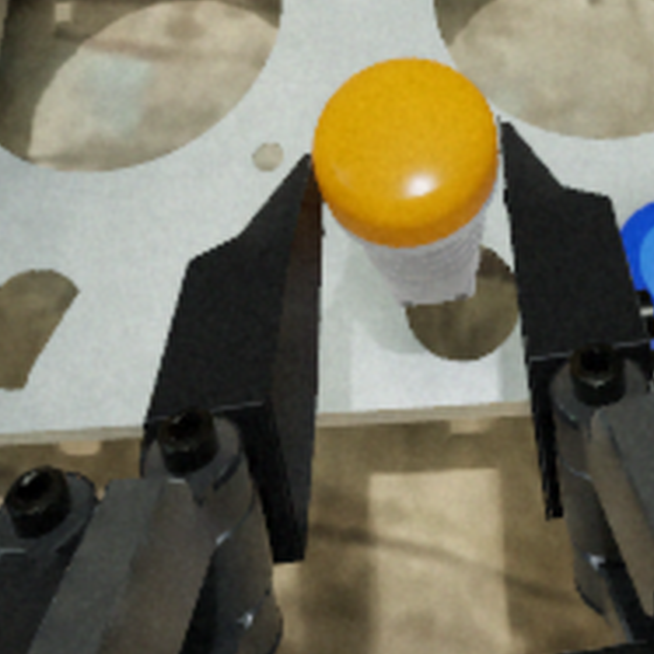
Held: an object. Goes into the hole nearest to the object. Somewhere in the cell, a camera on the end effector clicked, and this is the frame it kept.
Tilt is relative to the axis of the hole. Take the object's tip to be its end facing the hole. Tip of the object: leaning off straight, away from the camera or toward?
Toward
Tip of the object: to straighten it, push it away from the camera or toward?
Away
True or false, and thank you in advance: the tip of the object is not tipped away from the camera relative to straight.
True
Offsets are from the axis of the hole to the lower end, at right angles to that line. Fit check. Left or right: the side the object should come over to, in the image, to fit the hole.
Right
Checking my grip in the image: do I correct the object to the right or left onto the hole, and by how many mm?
Right, 4.3 mm
